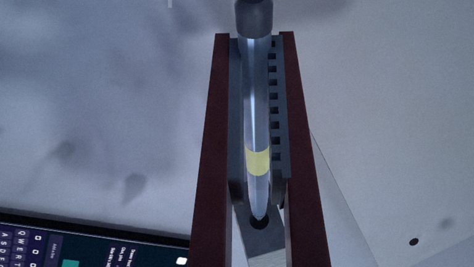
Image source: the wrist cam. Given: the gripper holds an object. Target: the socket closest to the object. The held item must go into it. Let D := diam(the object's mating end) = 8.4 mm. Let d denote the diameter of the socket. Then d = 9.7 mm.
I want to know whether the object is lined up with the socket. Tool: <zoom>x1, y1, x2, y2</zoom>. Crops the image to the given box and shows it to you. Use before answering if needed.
<zoom>210, 150, 310, 250</zoom>
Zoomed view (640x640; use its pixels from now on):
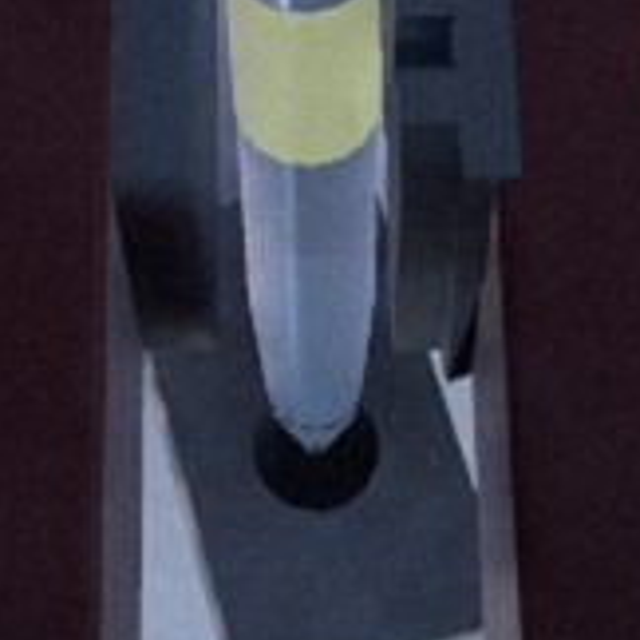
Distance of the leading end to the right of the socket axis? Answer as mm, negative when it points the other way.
0.1
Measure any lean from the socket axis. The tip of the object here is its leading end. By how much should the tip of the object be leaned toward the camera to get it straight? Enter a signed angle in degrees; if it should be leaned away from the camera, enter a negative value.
-6°
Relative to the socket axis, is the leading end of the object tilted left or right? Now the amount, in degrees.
1 degree left
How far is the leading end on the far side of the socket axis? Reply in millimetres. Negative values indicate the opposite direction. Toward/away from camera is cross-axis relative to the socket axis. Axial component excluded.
-0.1
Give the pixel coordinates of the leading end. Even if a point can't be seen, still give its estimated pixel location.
(315, 439)
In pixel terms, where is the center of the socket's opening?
(315, 448)
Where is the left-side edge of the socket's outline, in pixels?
(251, 451)
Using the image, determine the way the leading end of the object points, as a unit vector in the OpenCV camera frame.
[0.05, 0.56, 0.82]
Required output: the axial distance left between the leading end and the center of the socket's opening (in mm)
2.5
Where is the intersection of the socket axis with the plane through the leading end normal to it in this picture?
(314, 438)
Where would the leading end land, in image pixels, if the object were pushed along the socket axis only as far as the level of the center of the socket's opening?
(316, 449)
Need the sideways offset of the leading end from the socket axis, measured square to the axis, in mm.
0.1
